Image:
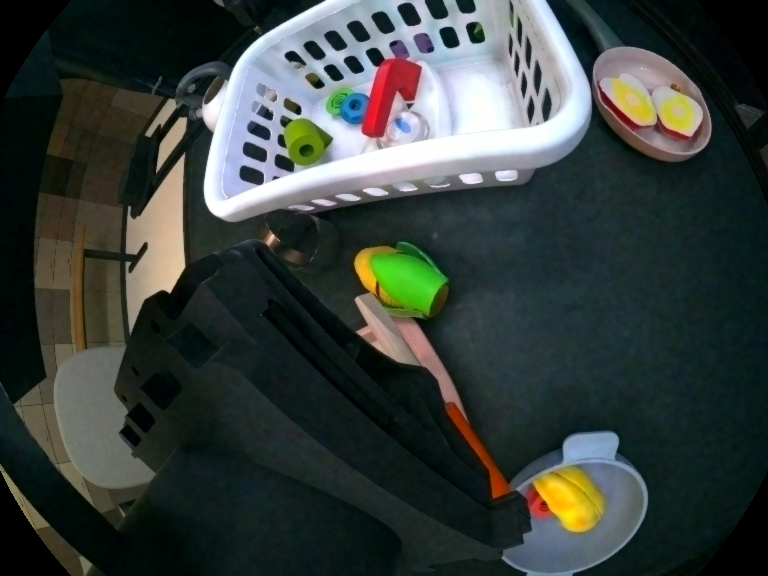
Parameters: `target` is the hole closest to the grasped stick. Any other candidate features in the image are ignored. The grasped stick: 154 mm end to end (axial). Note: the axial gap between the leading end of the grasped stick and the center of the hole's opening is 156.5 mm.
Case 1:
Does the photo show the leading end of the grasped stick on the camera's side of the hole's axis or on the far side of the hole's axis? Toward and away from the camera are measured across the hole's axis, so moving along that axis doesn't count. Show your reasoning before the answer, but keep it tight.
Leading end at (362, 295), hole at (306, 150)
Gap along the axis ≈ 156.5 mm
Pushed straight in, it lands at (307, 152)
Its miss has a component of 1.8 px away from the camera
Scale that way ≈ 0.93 px/mm
Offset = 1.8 / 0.93 = 1.9 mm
So: Far side
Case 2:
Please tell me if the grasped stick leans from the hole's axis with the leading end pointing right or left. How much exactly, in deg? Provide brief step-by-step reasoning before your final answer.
Leading end at (362, 295)
50 mm back along its center line: (413, 373)
If it were straight, that would be at (397, 379)
The difference has a component of 17.4 px right
At about 1.99 px/mm, that's 17.4 / 1.99 = 8.7 mm
Its tail end leans asin(8.7 / 50) = 10° that way, so its leading end points left
So: Left, 10°
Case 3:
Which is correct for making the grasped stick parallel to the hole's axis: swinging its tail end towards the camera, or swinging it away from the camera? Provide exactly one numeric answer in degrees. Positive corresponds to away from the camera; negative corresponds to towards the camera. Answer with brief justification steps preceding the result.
If it were straight, the grasped stick would be seen about 61° from end-on
It's seen about 79° from end-on
Its tail end leans 79 - 61 = 18° away from the camera, so its leading end points towards the camera
So: -18
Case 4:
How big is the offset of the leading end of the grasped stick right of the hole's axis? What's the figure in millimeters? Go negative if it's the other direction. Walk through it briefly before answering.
Leading end at (362, 295), hole at (306, 150)
Gap along the axis ≈ 156.5 mm
Pushed straight in, it lands at (307, 152)
Its miss has a component of 0.3 px right
Scale that way ≈ 1.13 px/mm
Offset = 0.3 / 1.13 = 0.3 mm
So: +0.3
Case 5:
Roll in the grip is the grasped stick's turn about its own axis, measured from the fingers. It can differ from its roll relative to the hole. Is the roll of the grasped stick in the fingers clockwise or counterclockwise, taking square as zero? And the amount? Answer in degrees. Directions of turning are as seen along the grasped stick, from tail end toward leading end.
Counterclockwise, 13°
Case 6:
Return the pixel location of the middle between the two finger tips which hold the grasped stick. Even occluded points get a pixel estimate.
(417, 380)
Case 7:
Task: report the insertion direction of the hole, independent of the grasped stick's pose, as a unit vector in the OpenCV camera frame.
[-0.36, -0.80, 0.49]
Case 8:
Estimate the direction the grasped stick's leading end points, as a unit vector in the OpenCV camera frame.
[-0.54, -0.83, 0.18]
